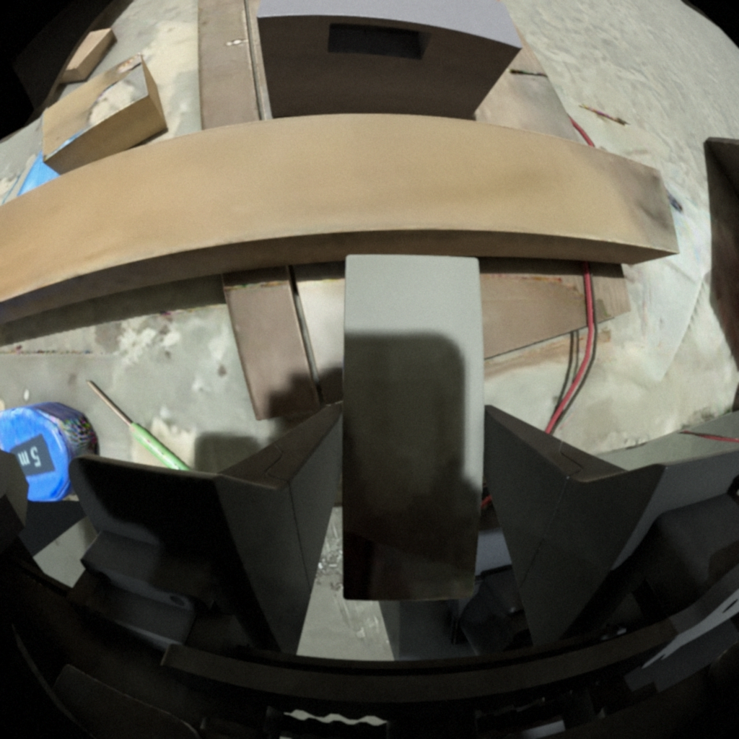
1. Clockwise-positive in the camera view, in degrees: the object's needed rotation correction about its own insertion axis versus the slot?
10°

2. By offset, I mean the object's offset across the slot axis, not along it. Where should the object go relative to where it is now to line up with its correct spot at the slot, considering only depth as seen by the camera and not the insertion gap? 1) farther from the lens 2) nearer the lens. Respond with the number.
2

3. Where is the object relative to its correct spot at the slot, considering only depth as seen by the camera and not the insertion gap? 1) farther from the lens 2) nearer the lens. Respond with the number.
1

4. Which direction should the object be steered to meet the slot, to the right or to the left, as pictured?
It should be steered to the left.

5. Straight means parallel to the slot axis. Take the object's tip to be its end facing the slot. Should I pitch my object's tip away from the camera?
No.

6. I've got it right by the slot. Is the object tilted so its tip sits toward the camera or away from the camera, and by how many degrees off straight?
Tip away from the camera, 9°

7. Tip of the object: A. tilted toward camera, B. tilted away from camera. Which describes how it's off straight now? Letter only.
B
